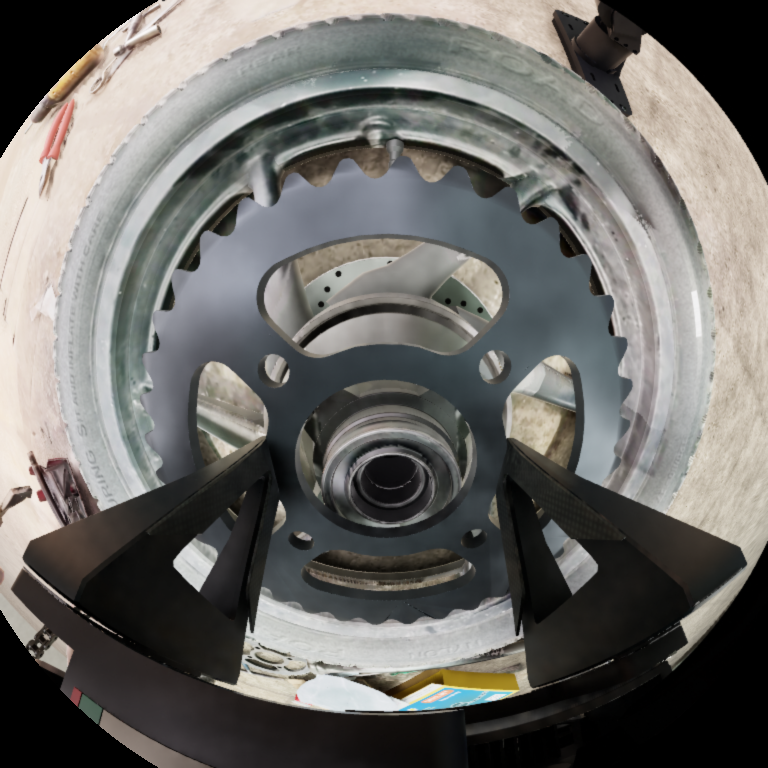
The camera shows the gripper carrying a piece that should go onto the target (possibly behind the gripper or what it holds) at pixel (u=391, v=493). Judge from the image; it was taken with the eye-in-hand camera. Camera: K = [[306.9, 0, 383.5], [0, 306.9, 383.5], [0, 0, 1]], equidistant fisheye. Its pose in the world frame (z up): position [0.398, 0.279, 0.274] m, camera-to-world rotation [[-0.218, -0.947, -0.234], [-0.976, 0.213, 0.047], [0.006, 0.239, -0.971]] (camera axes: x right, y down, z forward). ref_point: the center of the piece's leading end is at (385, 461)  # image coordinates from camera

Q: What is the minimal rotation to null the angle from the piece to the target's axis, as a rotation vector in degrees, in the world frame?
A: [1, 0, 0]
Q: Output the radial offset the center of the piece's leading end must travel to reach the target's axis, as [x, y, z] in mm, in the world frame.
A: [-18.5, 1.7, 0.0]
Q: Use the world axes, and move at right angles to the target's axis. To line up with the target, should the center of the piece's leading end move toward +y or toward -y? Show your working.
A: Move to the right ≈ 1.6 mm, along [-0.18, -0.98, 0.00]
Move further from the camera ≈ 18.5 mm, along [-0.98, 0.18, 0.00]
y: 1.6 × -0.98 + 18.5 × 0.18 = 1.8 mm
Final answer: +y
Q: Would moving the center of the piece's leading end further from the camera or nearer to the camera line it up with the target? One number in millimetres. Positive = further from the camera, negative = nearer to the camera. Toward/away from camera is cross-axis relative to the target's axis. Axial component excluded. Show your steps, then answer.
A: Leading end at (385, 461), target at (391, 493)
Gap along the axis ≈ 7.6 mm
Pushed straight on, it lands at (385, 451)
Its miss has a component of 42.4 px nearer to the camera
Scale that way ≈ 2.29 px/mm
Offset = 42.4 / 2.29 = 18.5 mm
Final answer: 18.5
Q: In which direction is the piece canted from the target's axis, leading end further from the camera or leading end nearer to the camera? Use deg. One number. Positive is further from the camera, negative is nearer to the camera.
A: -1
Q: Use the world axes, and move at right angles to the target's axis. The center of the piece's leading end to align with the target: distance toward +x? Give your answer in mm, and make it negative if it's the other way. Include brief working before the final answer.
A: Move to the right ≈ 1.6 mm, along [-0.18, -0.98, 0.00]
Move further from the camera ≈ 18.5 mm, along [-0.98, 0.18, 0.00]
x: 1.6 × -0.18 + 18.5 × -0.98 = -18.4 mm
Final answer: -18.4
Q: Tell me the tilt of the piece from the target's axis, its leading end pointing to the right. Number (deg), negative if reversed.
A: 1
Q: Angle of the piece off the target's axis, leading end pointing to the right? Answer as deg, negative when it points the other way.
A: 1
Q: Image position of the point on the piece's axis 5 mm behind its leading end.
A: (385, 468)
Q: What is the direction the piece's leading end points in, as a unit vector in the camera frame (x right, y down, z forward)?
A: [0.01, -0.25, 0.97]
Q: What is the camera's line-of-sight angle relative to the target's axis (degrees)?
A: 34°
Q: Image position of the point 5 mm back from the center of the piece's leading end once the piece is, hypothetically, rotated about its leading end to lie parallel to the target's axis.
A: (386, 468)
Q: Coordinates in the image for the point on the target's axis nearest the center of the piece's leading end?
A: (392, 505)
